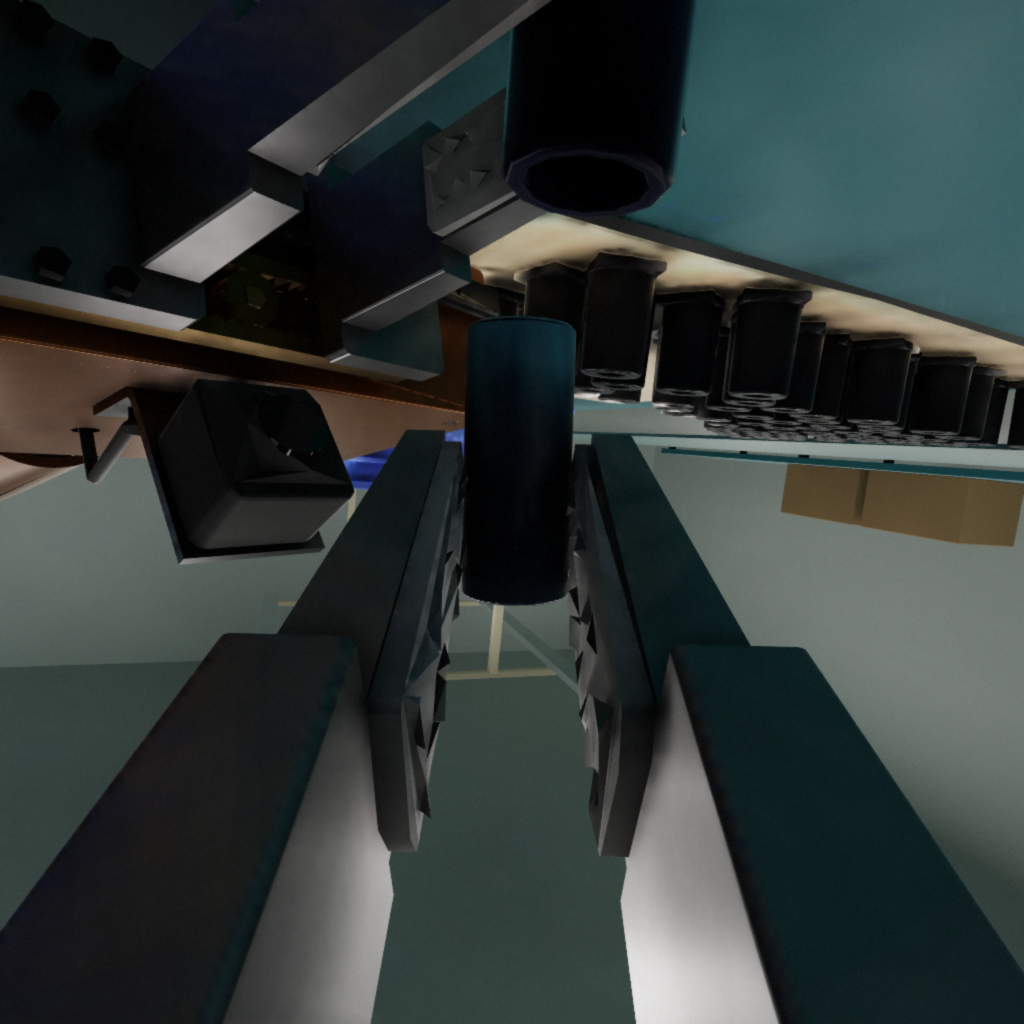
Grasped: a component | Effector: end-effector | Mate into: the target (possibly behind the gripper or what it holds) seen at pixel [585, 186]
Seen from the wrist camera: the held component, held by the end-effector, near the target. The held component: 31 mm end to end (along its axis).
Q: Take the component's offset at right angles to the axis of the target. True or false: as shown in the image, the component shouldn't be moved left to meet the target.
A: True

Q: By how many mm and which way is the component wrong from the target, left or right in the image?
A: 5.6 mm left

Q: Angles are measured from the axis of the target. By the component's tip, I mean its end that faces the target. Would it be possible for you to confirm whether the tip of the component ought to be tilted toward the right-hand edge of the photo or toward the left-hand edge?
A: It ought to be tilted toward the right-hand edge.

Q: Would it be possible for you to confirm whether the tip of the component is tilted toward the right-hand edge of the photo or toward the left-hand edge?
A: It is tilted toward the left-hand edge.
